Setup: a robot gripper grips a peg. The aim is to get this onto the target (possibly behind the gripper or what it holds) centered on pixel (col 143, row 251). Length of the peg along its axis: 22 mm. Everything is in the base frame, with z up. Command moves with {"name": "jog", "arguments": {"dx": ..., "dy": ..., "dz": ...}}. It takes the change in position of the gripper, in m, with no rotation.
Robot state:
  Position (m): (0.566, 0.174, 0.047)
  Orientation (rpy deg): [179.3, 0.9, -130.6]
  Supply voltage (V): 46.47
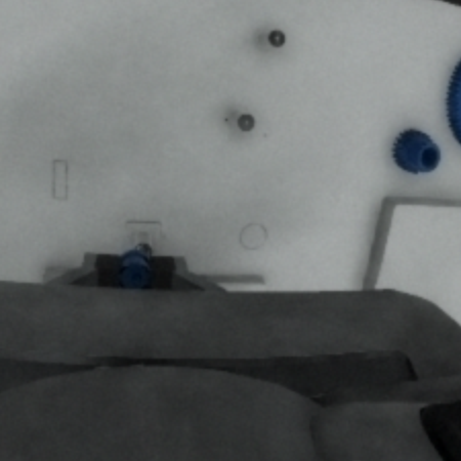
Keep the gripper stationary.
{"name": "jog", "arguments": {"dx": 0.000, "dy": 0.000, "dz": 0.000}}
